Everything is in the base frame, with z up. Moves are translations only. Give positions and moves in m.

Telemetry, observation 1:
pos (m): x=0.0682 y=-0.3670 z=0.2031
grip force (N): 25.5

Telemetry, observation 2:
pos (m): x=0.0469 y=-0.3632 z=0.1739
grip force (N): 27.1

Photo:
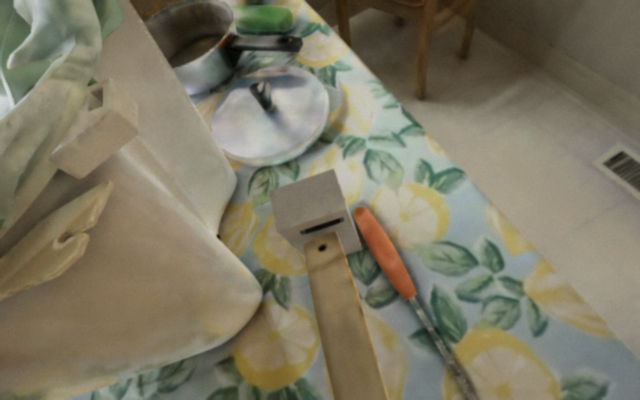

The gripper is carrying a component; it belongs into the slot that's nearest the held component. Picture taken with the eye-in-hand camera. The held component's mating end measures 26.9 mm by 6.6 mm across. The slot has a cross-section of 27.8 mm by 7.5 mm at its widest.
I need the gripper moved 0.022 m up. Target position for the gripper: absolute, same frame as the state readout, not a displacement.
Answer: x=0.0469 y=-0.3632 z=0.1959
